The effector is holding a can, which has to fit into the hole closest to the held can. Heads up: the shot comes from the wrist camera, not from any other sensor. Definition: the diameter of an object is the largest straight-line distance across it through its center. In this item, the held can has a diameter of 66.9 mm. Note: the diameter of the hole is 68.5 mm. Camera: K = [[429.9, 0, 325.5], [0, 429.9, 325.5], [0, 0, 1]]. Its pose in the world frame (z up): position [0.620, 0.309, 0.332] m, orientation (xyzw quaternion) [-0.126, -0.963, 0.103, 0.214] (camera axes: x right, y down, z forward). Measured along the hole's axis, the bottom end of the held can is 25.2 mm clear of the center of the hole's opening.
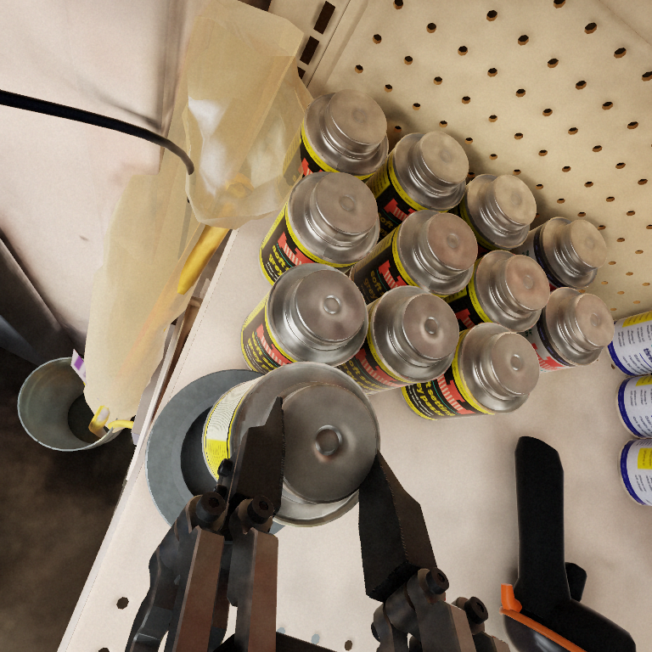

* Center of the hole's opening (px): x=238, y=454
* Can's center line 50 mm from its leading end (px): x=287, y=439
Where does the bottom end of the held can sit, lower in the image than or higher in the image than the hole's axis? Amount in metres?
Higher, 0.0096 m
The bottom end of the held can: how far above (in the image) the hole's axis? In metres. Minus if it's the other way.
0.0096
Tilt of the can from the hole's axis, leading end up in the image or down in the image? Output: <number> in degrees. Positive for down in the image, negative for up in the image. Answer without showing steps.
-2
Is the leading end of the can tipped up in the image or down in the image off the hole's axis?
Up
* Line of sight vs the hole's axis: 12°
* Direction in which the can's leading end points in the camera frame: [-0.40, 0.21, 0.89]
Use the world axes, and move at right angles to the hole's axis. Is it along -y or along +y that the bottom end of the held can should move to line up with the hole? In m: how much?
+y, 0.0068 m
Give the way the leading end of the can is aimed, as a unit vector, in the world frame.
[0.00, -0.04, -1.00]
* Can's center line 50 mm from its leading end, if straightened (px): x=286, y=435
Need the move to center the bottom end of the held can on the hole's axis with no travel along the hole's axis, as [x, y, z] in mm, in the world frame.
[10.0, 6.8, 0.0]
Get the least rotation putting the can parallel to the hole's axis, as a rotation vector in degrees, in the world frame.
[2, 0, 0]
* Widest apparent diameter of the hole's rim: 117 px
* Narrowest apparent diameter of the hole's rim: 108 px
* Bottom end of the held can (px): x=260, y=437
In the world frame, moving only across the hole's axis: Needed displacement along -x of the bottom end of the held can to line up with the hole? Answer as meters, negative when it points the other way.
-0.0100
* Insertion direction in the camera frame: [-0.39, 0.25, 0.89]
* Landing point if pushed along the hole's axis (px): x=250, y=438
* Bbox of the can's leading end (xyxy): [201, 380, 313, 498]
